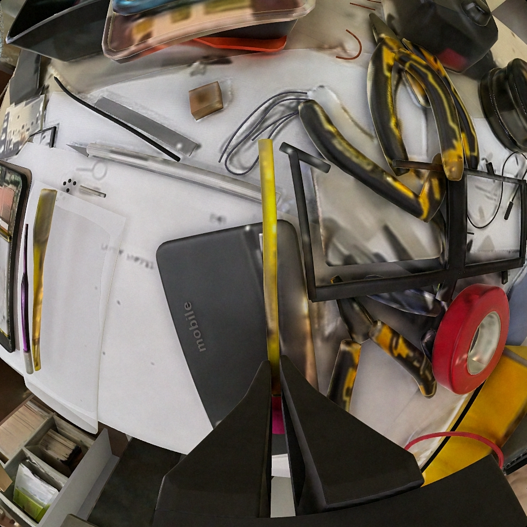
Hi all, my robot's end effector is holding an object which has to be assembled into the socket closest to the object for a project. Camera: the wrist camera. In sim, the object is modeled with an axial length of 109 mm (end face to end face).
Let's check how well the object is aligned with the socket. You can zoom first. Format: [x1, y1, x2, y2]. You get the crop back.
[230, 320, 330, 420]
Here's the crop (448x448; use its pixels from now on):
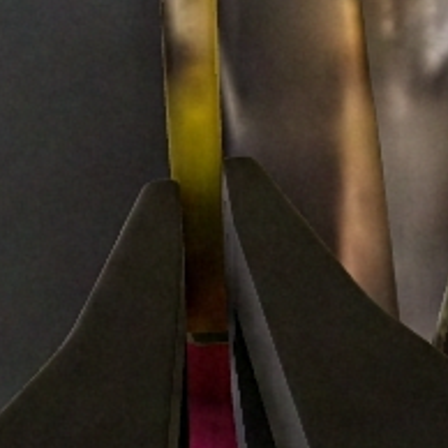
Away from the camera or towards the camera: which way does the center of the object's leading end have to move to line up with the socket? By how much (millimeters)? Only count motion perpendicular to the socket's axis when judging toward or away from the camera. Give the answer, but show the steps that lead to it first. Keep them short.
Leading end at [206, 327], socket at [221, 331]
Gap along the axis ≈ 0.3 mm
Pushed straight in, it lands at [206, 329]
Its miss has a component of 2.9 px away from the camera
Scale that way ≈ 5.7 px/mm
Offset = 2.9 / 5.7 = 0.5 mm
So: 0.5 mm towards
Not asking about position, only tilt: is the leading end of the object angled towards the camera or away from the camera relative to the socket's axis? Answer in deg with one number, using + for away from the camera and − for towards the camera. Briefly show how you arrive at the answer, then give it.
Leading end at [206, 327]
30 mm back along its center line: [198, 98]
If it were straight, that would be at [191, 83]
The difference has a component of 14.3 px towards the camera
At about 4.77 px/mm, that's 14.3 / 4.77 = 3.0 mm
Its rear end leans asin(3.0 / 30) = 6° that way, so its leading end points away from the camera
So: 6
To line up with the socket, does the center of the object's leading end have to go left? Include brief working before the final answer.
Leading end at [206, 327], socket at [221, 331]
Gap along the axis ≈ 0.3 mm
Pushed straight in, it lands at [206, 329]
Its miss has a component of 14.7 px left
Scale that way ≈ 9.46 px/mm
Offset = 14.7 / 9.46 = 1.6 mm
So: No
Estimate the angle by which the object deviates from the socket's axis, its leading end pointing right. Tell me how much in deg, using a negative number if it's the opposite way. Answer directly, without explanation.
-1
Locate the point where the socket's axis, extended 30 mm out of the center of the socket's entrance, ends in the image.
[208, 87]
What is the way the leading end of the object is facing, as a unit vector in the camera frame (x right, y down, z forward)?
[0.05, 0.96, 0.27]
